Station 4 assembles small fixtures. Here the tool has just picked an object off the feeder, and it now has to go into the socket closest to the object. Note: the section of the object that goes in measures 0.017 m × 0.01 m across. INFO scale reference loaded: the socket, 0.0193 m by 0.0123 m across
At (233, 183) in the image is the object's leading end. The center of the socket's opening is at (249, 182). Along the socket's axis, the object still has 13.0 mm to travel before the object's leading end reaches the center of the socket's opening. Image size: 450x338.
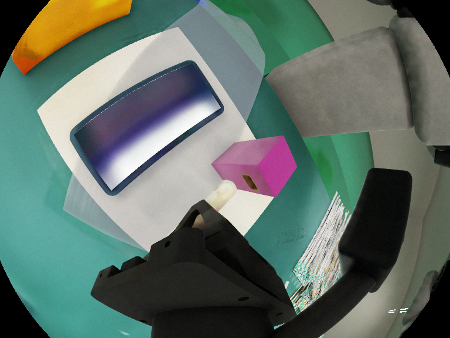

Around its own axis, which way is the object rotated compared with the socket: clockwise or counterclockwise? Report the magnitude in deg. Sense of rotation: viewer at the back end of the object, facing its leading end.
clockwise, 7°
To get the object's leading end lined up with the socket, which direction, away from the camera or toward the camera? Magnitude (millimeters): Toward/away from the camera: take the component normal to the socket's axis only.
Unclear from this view: probably between 2.0 mm toward and 8.0 mm away. I'd look again from closer, or from another side.
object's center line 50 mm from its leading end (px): (195, 220)
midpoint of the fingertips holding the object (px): (204, 210)
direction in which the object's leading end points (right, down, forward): [0.68, -0.65, 0.32]
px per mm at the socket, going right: 1.0
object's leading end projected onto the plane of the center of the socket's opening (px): (241, 174)
